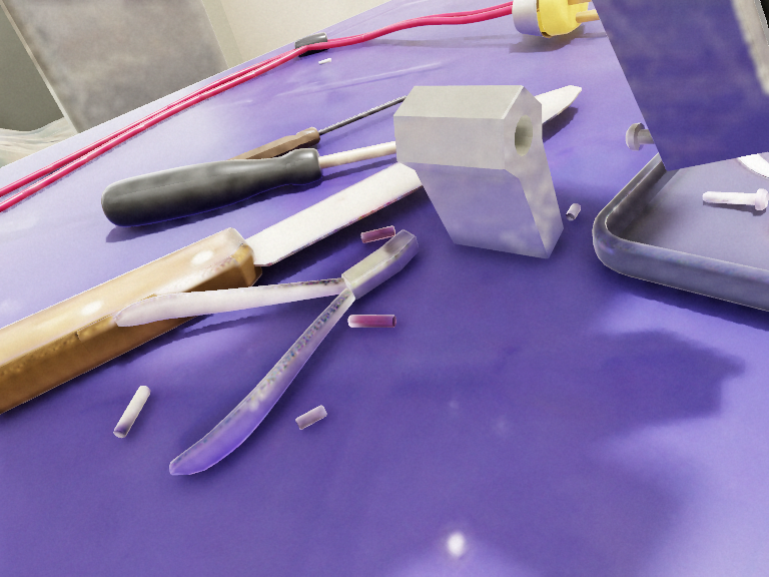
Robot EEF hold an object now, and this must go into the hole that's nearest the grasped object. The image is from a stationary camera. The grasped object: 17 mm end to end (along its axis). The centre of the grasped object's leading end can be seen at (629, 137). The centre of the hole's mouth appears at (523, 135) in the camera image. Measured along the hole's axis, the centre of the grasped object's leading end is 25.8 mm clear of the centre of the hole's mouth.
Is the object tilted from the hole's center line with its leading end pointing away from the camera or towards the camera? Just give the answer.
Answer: away

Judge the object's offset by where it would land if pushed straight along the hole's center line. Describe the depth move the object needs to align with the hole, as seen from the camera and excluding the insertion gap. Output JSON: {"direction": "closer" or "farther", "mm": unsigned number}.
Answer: {"direction": "farther", "mm": 7.2}

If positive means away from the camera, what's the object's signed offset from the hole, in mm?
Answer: -7.2 mm

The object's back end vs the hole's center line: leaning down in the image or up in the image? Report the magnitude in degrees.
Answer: up, 3°
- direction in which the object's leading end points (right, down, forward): [-0.68, -0.16, 0.72]
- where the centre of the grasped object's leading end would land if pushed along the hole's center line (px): (509, 132)
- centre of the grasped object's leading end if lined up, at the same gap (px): (640, 140)
